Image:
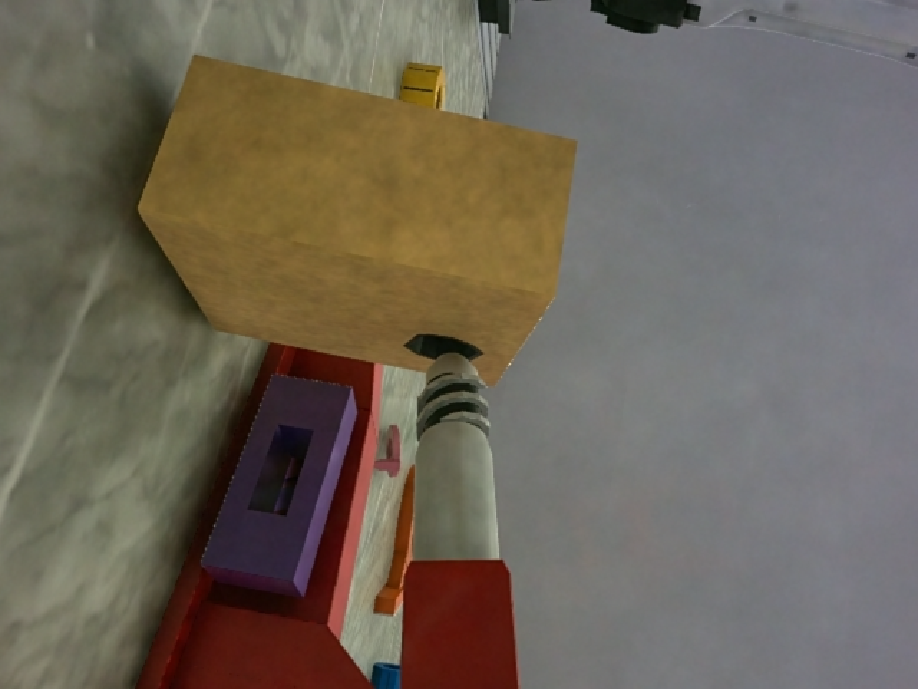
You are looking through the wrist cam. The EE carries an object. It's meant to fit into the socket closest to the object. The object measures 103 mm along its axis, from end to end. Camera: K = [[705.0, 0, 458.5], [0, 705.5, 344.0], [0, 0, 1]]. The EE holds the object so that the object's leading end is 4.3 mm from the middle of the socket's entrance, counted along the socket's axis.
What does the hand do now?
Swing the object's back end 8° left and 28° away from the camera, pivoting on its leading end. Move the object 2.3 mm left and 5.1 mm away from the camera. Then guide it straight in.
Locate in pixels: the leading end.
(451, 363)
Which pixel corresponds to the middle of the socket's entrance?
(443, 349)
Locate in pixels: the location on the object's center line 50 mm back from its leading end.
(456, 584)
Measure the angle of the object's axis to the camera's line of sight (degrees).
45°
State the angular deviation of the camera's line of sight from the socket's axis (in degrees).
72°
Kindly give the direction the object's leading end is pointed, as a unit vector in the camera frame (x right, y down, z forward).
[-0.02, -0.69, 0.72]
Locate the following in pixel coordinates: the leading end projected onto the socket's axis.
(439, 367)
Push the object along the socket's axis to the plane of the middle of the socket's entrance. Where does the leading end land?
(454, 344)
